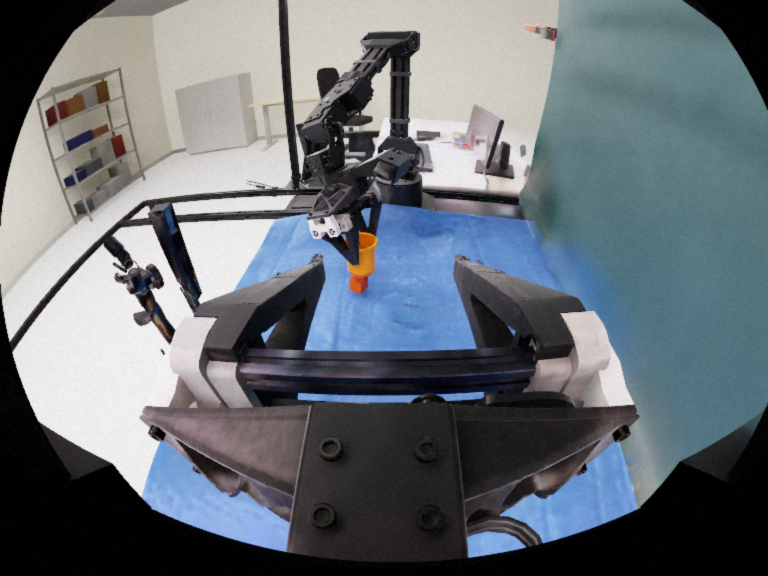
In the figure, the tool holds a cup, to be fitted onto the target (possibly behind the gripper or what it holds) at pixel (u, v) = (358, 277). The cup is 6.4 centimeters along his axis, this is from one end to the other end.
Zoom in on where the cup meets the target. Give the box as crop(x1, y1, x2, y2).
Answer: crop(300, 200, 400, 300)
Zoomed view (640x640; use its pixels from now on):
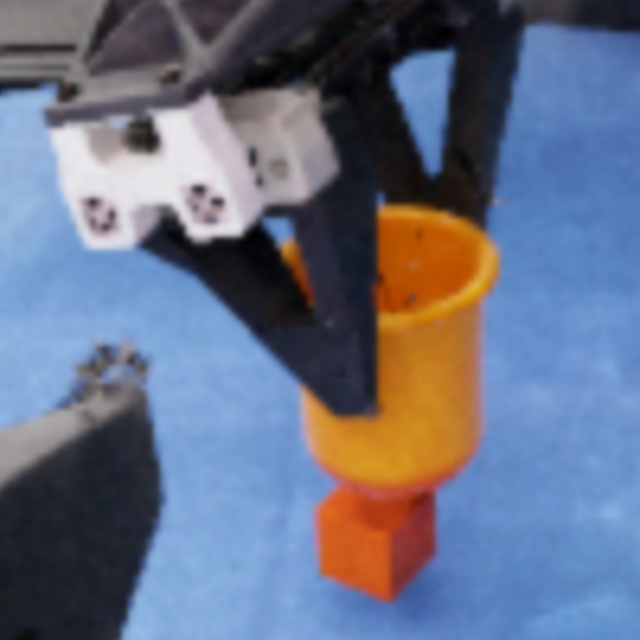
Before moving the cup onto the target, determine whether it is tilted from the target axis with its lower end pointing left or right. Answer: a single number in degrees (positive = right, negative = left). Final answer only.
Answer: 1
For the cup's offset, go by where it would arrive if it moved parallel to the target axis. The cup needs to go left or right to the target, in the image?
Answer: Left
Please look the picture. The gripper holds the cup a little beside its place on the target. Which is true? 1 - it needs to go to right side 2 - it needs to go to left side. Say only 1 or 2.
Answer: 2
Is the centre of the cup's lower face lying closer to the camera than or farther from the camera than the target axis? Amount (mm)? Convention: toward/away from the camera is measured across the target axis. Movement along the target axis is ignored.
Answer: Can't tell exactly from this view: somewhere between 7 mm closer and 6 mm farther. I'd look again from closer, or from another side.
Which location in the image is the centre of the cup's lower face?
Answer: [397, 457]
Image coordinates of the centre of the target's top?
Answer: [374, 497]
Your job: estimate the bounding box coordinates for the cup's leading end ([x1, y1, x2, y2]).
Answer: [328, 418, 465, 499]
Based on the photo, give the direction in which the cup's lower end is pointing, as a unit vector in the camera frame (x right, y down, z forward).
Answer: [0.01, 0.77, 0.64]
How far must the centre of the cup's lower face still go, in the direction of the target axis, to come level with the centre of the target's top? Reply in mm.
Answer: 11 mm
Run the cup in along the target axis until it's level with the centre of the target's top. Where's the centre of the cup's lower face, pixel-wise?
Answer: [398, 487]
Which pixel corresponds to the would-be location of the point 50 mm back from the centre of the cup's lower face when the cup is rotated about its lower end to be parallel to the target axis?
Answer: [390, 307]
